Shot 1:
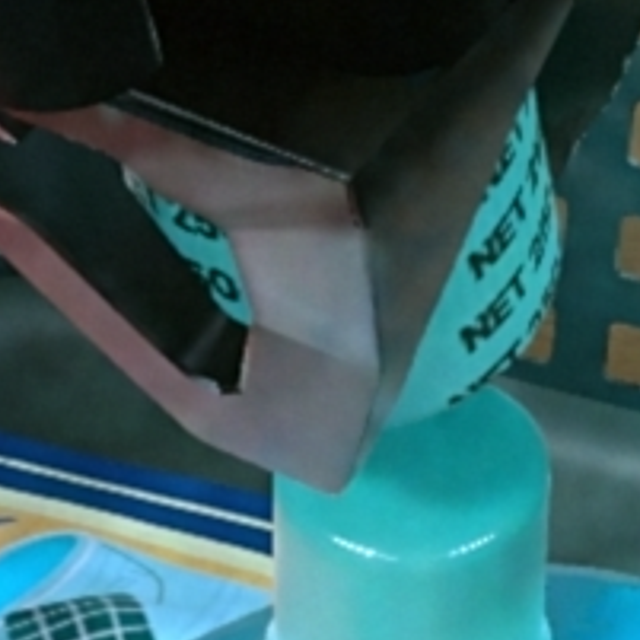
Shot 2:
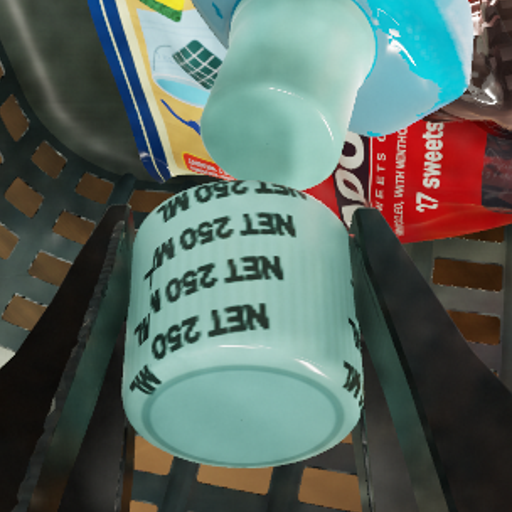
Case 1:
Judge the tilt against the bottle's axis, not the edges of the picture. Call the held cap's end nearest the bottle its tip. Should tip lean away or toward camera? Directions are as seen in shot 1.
toward
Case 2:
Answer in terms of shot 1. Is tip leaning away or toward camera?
away
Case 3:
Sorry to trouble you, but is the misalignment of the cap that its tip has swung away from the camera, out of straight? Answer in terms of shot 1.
Yes
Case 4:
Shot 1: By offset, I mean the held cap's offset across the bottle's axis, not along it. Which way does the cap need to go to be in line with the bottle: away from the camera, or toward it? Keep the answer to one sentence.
It needs to go toward the camera.
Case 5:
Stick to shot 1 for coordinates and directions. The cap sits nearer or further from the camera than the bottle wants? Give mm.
Further, 2 mm.
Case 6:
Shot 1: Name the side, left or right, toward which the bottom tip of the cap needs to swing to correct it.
left
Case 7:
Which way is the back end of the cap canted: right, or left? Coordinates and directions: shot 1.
It's canted left.
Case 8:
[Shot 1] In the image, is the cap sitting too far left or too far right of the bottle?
Left
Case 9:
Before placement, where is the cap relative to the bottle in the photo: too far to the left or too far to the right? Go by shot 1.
It's too far to the left.
